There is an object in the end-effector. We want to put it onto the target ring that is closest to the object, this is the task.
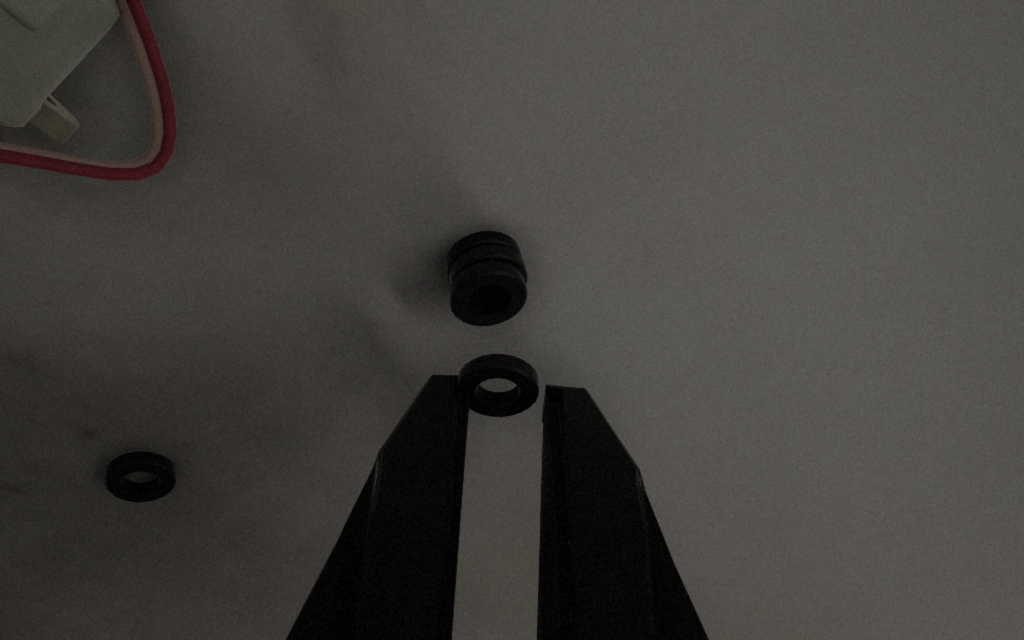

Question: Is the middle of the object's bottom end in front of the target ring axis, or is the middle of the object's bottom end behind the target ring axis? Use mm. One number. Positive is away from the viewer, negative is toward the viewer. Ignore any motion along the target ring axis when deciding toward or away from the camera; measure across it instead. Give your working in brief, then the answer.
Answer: Leading end at [498, 378], target ring at [489, 300]
Gap along the axis ≈ 9.6 mm
Pushed straight on, it lands at [484, 319]
Its miss has a component of 17.4 px away from the viewer
Scale that way ≈ 5.59 px/mm
Offset = 17.4 / 5.59 = 3.1 mm
Answer: 3.1
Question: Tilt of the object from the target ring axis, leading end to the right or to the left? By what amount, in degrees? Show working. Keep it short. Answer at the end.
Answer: Leading end at [498, 378]
10 mm back along its center line: [496, 448]
If it were straight, that would be at [513, 446]
The difference has a component of 17.2 px to the left
At about 8.99 px/mm, that's 17.2 / 8.99 = 1.9 mm
Its back end leans asin(1.9 / 10) = 11° that way, so its leading end points to the right
Answer: right, 11°
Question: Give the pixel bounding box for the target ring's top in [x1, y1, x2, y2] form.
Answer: [450, 272, 527, 327]
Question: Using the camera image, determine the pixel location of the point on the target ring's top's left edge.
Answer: [450, 309]
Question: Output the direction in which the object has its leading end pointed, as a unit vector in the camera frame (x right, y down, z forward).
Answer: [0.01, -0.74, 0.68]
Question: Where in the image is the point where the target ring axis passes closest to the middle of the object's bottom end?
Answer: [503, 359]
